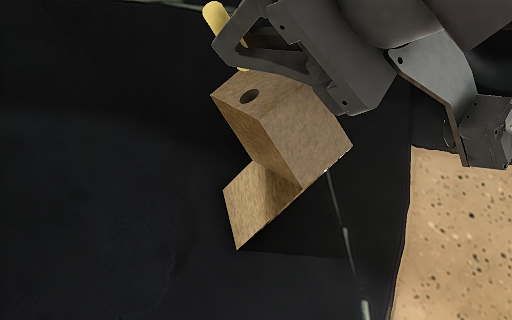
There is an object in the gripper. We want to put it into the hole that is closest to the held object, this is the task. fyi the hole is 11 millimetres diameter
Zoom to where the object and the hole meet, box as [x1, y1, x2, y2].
[190, 0, 330, 140]
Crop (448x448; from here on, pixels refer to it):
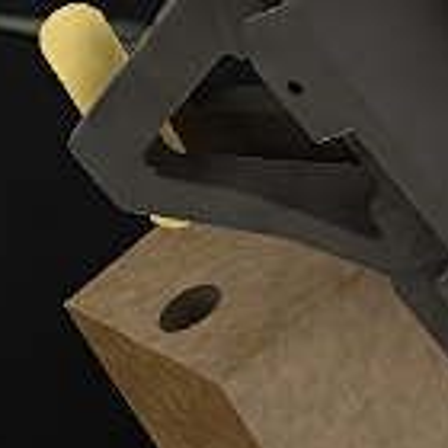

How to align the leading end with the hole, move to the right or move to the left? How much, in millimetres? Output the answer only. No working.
7.3 mm left

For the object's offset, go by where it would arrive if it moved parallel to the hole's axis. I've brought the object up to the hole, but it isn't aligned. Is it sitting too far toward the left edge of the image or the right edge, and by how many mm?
The right edge, 7.3 mm

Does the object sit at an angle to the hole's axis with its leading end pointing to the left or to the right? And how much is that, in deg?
0 degrees

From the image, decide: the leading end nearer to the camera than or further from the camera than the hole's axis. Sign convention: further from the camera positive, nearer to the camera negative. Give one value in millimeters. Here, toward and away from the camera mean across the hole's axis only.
-2.4

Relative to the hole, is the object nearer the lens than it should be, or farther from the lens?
Nearer
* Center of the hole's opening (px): (189, 308)
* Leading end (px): (188, 216)
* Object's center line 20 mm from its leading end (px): (124, 115)
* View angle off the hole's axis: 62 degrees
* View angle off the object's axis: 63 degrees
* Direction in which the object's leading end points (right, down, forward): [0.48, 0.73, 0.49]
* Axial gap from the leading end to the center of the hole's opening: 14.6 mm
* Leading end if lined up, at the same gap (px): (143, 236)
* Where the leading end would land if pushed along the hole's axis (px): (234, 288)
